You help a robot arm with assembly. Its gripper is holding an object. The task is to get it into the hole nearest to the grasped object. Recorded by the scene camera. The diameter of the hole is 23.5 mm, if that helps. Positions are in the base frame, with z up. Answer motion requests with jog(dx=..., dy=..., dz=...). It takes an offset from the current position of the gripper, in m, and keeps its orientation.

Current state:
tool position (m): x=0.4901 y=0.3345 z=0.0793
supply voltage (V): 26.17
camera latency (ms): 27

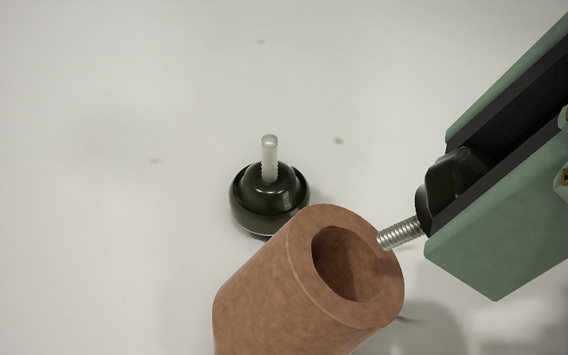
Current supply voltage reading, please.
26.17 V
